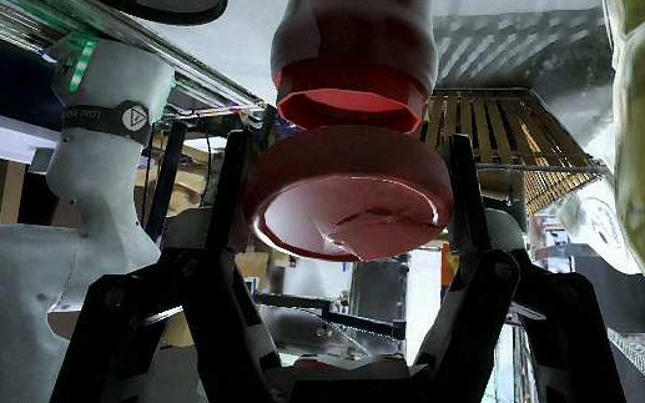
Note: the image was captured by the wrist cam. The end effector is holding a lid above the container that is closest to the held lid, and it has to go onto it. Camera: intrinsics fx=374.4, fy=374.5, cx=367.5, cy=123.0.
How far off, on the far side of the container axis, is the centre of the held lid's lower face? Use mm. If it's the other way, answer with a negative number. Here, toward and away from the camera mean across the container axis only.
-18.3

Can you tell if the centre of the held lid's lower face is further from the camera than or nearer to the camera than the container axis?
Nearer

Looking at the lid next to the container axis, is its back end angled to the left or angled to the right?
Right

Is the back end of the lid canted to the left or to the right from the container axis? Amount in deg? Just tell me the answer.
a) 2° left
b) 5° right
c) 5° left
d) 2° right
b

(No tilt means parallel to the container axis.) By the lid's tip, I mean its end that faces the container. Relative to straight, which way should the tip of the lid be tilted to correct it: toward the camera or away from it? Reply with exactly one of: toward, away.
toward

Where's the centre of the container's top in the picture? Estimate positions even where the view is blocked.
(348, 119)

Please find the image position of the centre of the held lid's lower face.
(349, 187)

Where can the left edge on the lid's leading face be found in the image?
(249, 185)

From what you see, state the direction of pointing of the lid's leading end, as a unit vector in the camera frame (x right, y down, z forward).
[-0.04, -0.75, 0.66]

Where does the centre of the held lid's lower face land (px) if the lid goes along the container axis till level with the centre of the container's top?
(358, 103)

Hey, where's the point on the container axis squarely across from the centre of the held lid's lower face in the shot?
(340, 194)
